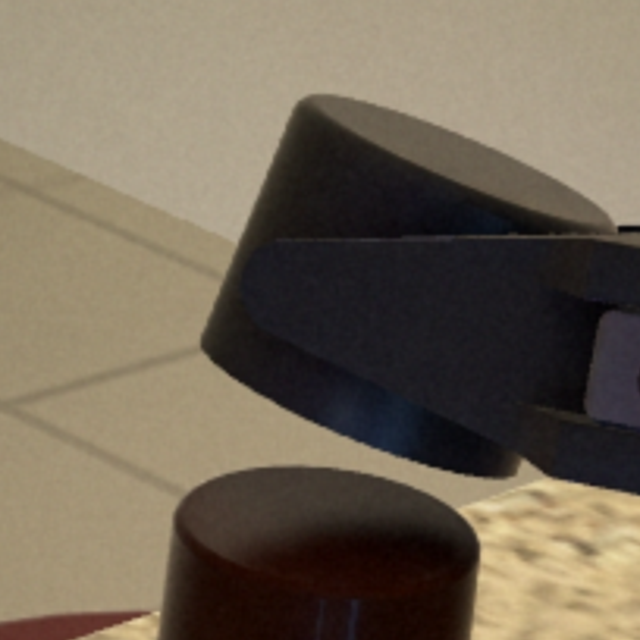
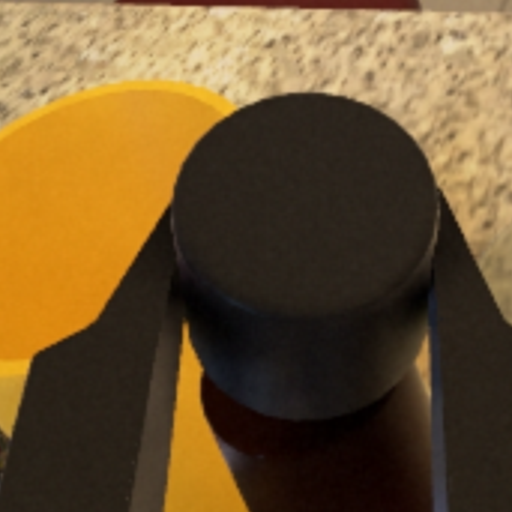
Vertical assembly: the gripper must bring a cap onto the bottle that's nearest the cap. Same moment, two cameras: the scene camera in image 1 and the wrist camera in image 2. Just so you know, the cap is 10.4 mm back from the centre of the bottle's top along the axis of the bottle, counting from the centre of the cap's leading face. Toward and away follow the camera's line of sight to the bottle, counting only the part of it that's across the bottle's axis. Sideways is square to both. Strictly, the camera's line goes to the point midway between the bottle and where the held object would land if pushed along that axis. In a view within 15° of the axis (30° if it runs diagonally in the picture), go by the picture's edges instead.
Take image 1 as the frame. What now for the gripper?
Swing the cap's tail end 15° to the left and 10° nearer to the camera, pivoting on its lower end. Move the cap 2 mm to the left and 4 mm nearer to the camera. Then guide it straight on.
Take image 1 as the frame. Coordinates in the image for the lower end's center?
(359, 404)
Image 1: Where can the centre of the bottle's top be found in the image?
(328, 524)
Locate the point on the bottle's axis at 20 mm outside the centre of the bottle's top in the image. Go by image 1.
(353, 318)
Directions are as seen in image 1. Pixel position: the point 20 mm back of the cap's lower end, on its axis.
(444, 200)
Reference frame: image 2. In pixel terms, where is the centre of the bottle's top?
(300, 359)
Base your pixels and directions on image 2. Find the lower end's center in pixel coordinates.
(308, 302)
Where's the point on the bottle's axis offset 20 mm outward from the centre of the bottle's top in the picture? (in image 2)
(255, 256)
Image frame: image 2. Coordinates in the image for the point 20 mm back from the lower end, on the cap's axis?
(305, 212)
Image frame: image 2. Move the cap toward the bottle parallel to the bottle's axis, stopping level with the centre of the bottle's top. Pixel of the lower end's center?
(329, 355)
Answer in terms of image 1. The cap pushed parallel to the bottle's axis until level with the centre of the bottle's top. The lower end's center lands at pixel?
(346, 510)
